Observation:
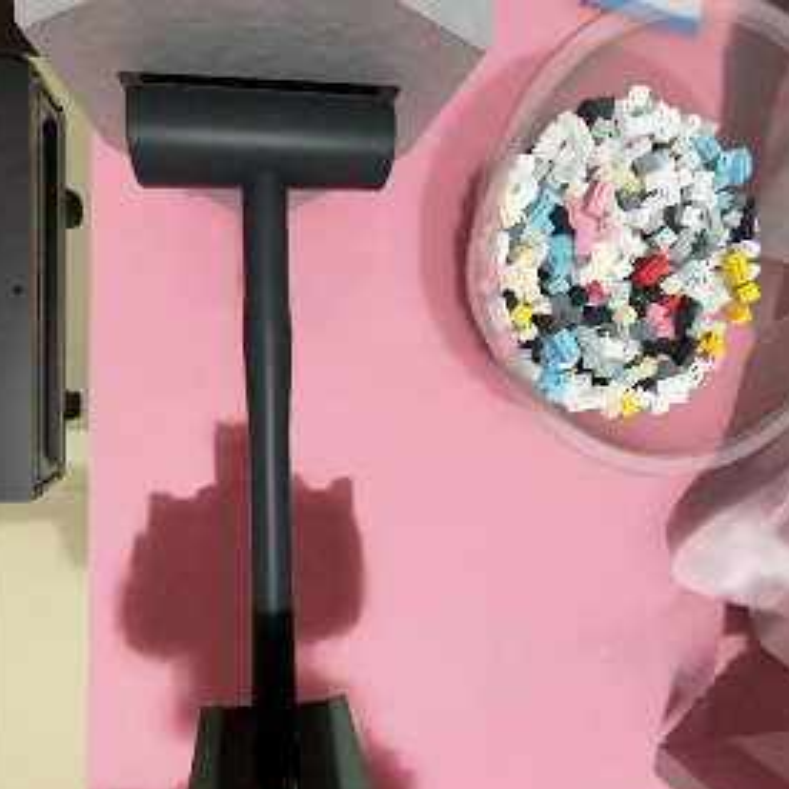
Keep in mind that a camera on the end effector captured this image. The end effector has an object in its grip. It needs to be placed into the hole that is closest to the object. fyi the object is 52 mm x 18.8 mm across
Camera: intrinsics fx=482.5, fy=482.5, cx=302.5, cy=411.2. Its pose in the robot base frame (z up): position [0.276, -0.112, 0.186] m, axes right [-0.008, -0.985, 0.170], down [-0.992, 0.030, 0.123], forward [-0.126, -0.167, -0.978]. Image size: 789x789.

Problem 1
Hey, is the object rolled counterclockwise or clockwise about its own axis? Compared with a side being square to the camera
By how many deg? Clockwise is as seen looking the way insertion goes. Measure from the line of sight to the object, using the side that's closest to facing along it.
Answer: clockwise, 2°

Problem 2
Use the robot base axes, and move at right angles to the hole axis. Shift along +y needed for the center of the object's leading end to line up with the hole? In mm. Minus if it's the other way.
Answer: -1

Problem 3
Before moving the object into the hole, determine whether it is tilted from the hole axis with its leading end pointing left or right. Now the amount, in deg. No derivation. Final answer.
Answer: 0°

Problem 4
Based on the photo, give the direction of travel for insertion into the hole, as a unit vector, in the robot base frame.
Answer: [1.00, 0.00, 0.00]

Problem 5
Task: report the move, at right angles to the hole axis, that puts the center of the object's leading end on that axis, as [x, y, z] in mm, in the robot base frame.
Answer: [0.0, -0.6, -7.1]

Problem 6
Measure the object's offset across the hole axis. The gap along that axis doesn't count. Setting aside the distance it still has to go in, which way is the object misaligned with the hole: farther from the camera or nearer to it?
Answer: Nearer

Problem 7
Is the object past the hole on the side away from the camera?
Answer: No

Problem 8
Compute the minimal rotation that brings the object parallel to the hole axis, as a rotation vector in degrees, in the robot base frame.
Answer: [0, 1, 0]

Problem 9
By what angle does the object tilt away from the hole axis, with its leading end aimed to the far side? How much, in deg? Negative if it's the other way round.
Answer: -1
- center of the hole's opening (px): (262, 107)
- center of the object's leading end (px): (262, 93)
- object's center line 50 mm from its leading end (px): (267, 339)
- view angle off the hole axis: 65°
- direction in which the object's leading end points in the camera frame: [-0.01, -0.99, -0.14]

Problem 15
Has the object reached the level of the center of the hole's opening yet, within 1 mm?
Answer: yes
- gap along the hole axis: 1 mm
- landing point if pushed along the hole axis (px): (262, 89)
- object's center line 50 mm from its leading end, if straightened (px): (267, 339)
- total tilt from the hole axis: 1°
